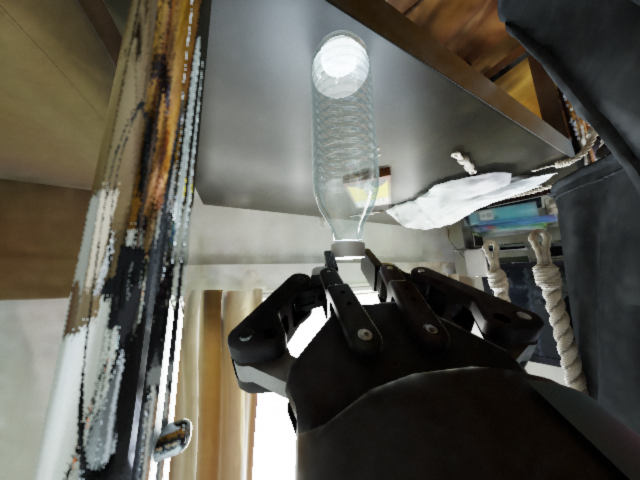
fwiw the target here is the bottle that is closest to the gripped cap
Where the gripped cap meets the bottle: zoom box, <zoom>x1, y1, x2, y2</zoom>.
<zoom>300, 220, 400, 320</zoom>
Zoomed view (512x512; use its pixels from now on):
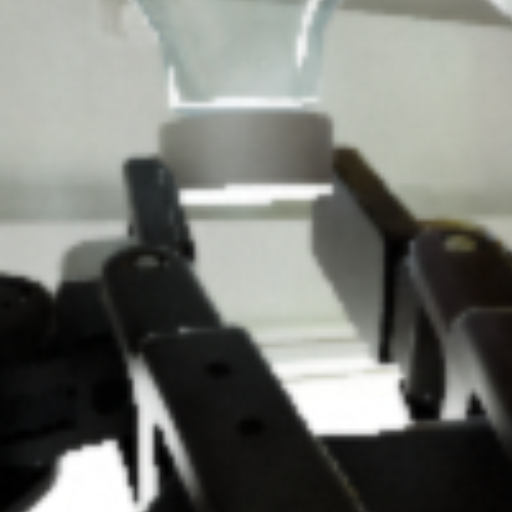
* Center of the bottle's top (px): (244, 107)
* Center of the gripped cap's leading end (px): (243, 125)
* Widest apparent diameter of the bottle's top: 150 px
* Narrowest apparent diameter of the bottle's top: 23 px
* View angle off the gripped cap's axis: 81.4°
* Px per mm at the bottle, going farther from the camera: 0.9
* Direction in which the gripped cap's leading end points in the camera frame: [-0.03, -0.98, 0.18]
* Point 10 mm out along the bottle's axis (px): (247, 165)
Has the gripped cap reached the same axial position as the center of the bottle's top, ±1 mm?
No
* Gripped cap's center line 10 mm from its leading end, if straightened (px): (246, 183)
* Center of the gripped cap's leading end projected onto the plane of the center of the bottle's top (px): (242, 108)
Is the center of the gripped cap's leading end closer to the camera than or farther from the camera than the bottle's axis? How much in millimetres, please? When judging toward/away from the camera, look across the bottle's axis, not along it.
Unclear from this view: probably between 1.0 mm closer and 22.0 mm farther. I'd look again from closer, or from another side.
